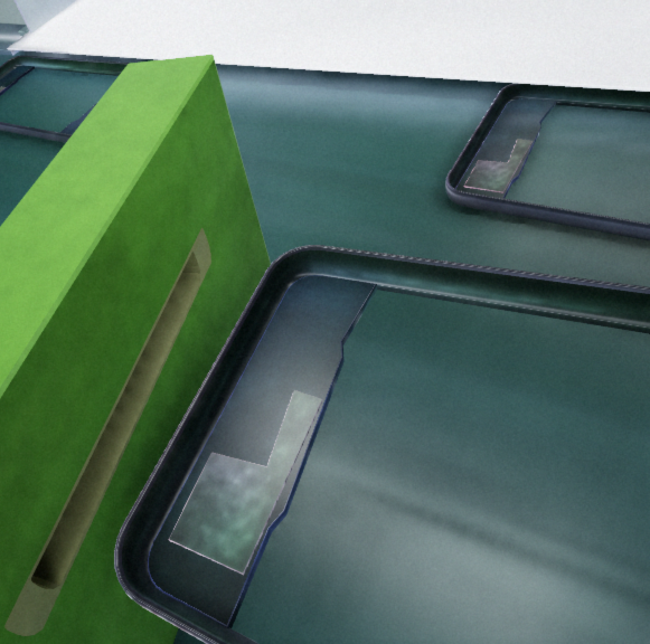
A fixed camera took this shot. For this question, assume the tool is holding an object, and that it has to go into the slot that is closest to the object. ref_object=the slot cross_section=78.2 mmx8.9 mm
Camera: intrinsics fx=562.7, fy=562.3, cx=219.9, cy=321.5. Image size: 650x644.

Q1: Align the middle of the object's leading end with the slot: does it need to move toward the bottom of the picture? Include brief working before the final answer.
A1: Leading end at (208, 390), slot at (134, 396)
Gap along the axis ≈ 17.2 mm
Pushed straight in, it lands at (133, 379)
Its miss has a component of 17.0 px toward the top of the picture
Scale that way ≈ 4.83 px/mm
Offset = 17.0 / 4.83 = 3.5 mm
=> yes
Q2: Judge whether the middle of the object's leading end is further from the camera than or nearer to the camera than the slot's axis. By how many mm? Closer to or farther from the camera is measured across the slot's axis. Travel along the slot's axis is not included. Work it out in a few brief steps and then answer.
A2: Leading end at (208, 390), slot at (134, 396)
Gap along the axis ≈ 17.2 mm
Pushed straight in, it lands at (133, 379)
Its miss has a component of 4.0 px nearer to the camera
Scale that way ≈ 2.51 px/mm
Offset = 4.0 / 2.51 = 1.6 mm
=> nearer, 1.6 mm
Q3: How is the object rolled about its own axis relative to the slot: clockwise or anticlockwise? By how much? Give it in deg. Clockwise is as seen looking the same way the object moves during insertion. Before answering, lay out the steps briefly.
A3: Across its leading end, its midline runs from (115, 558) to (277, 265)
Matched to the slot, that would run from (114, 557) to (278, 267)
So it's rolled about 1° anticlockwise
=> anticlockwise, 1 deg
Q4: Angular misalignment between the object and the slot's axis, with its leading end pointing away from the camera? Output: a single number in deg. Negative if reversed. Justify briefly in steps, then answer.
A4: If it were straight, the object would be seen about 66° from end-on
It's seen about 61° from end-on
Its tail end leans 66 - 61 = 5° nearer to the camera, so its leading end points further from the camera
=> +5
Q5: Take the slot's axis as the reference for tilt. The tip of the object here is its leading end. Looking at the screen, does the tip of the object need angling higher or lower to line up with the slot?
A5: Lower
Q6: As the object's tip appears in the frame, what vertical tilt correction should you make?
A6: Tip tilted down
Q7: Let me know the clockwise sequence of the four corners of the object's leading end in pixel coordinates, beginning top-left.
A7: (273, 253), (281, 277), (125, 565), (105, 551)
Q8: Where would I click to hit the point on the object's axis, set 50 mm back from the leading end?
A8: (484, 472)
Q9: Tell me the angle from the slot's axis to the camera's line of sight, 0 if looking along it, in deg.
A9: 59 deg
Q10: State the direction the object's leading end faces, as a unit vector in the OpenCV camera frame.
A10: [-0.85, -0.19, 0.50]
